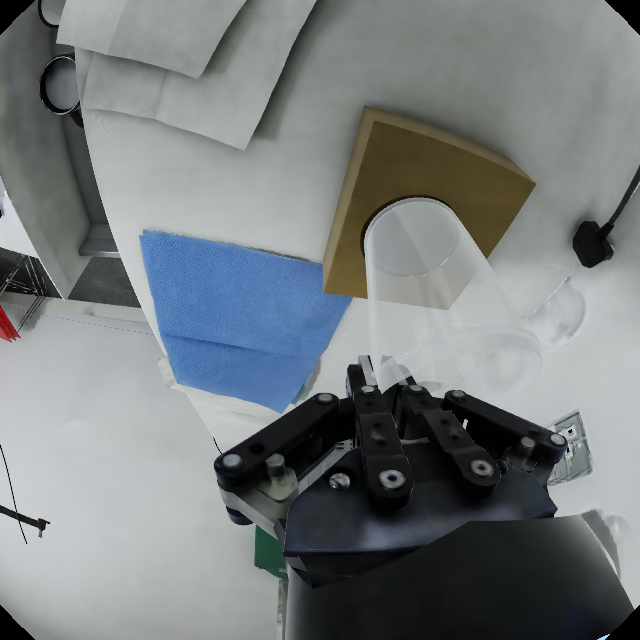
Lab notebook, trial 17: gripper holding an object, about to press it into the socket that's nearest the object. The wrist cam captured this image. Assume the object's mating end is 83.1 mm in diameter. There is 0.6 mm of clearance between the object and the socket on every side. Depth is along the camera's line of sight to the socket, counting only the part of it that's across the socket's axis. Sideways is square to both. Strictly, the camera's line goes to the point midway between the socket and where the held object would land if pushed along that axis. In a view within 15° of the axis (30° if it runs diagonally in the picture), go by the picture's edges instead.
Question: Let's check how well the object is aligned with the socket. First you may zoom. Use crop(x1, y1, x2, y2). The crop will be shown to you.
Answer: crop(190, 130, 540, 480)
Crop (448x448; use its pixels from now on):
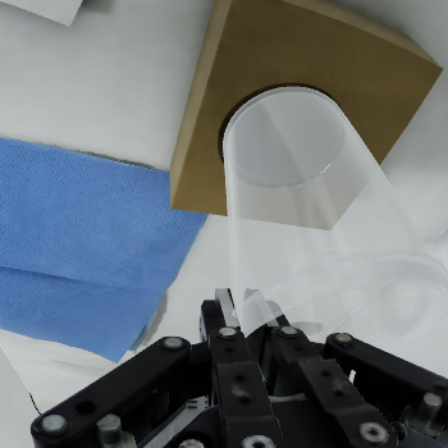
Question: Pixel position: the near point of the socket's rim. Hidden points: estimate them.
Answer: (263, 87)
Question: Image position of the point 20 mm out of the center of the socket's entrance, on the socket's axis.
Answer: (291, 162)
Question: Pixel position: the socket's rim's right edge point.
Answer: (346, 120)
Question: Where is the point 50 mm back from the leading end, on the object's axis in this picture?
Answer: (306, 199)
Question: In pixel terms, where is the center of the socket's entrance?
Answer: (284, 140)
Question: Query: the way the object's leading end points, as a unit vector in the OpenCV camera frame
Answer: [0.00, -0.80, 0.60]
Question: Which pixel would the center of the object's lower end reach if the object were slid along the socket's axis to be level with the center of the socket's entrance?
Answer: (285, 139)
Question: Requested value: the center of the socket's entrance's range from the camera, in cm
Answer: 24.1 cm
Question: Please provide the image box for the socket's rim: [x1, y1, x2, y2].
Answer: [217, 82, 347, 188]
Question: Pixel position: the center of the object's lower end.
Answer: (286, 140)
